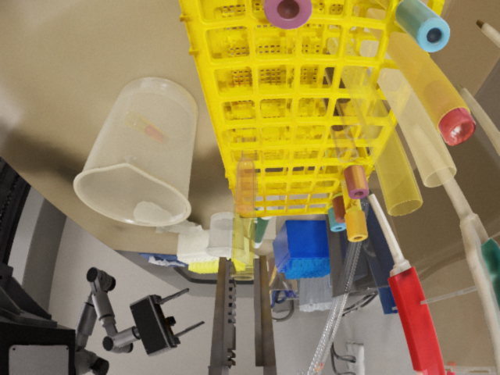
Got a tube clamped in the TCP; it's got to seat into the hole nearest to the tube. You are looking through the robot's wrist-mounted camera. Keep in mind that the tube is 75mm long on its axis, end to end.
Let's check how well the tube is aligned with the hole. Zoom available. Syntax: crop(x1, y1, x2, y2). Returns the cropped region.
crop(200, 130, 300, 230)
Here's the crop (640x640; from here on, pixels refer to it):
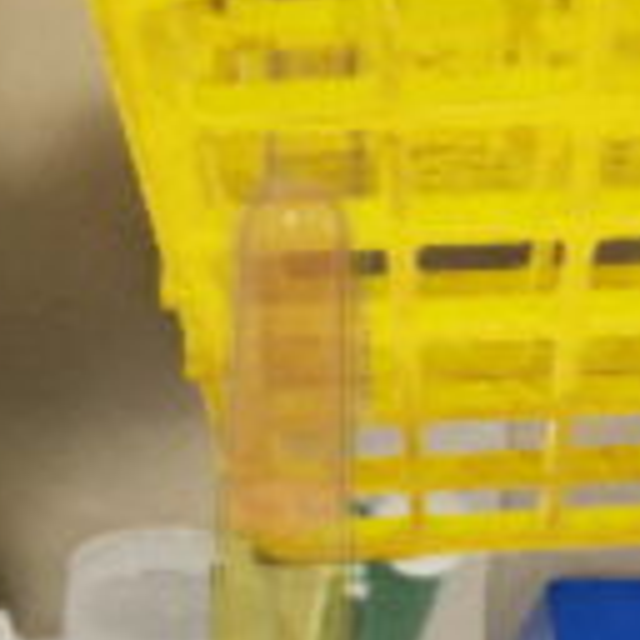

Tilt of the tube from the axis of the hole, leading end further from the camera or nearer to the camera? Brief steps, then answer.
Leading end at [296, 184]
30 mm back along its center line: [287, 447]
If it were straight, that would be at [294, 453]
The difference has a component of 5.3 px nearer to the camera
At about 5.1 px/mm, that's 5.3 / 5.1 = 1.0 mm
Its back end leans asin(1.0 / 30) = 2° that way, so its leading end points further from the camera
Answer: Further

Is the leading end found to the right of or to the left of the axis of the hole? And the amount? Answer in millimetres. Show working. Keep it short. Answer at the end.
Leading end at [296, 184], hole at [297, 188]
Gap along the axis ≈ 1.6 mm
Pushed straight in, it lands at [296, 172]
Its miss has a component of 0.7 px to the left
Scale that way ≈ 9.9 px/mm
Offset = 0.7 / 9.9 = 0.1 mm
Answer: Left, 0.1 mm
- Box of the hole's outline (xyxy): [200, 130, 386, 240]
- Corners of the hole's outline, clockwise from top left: [200, 140], [377, 130], [386, 232], [223, 240]
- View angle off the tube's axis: 51°
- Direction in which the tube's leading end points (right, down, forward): [0.02, -0.85, 0.53]
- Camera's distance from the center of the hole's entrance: 16.4 cm
